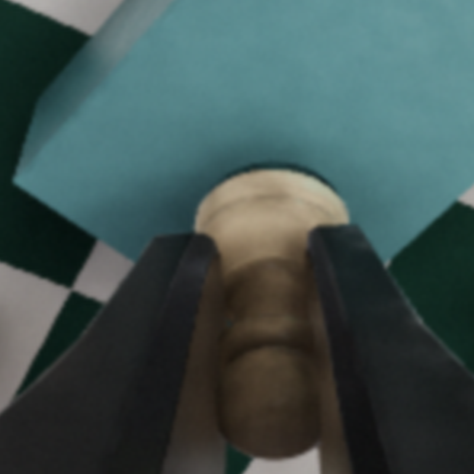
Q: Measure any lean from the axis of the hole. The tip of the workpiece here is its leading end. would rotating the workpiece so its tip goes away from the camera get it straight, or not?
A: yes
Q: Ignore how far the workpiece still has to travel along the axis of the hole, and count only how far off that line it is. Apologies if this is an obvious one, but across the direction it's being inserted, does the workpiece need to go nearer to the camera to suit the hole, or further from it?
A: further
